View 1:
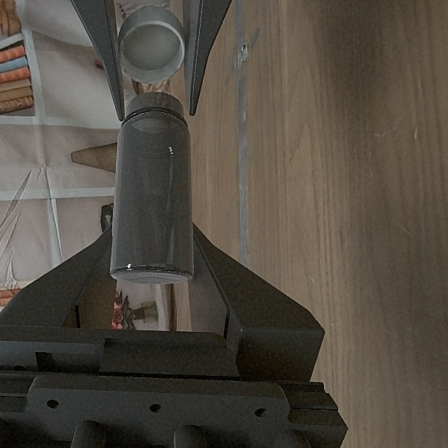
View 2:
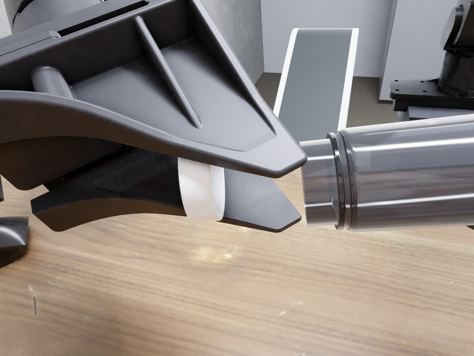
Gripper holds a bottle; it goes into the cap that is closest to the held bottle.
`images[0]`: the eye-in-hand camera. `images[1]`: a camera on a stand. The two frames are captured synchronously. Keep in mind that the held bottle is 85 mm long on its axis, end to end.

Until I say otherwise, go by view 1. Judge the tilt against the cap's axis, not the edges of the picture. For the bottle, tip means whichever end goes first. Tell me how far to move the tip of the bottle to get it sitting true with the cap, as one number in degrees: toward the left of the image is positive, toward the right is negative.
4°

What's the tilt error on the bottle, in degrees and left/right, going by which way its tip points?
4° right

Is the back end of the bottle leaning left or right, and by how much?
Left, 4°

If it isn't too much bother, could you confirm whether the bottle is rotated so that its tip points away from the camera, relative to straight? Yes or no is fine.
No

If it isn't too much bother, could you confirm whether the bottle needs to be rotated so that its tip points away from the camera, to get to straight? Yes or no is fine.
Yes

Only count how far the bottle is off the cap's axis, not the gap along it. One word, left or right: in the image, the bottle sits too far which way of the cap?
left

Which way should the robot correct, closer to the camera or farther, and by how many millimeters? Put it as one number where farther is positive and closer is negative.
-7.8 mm
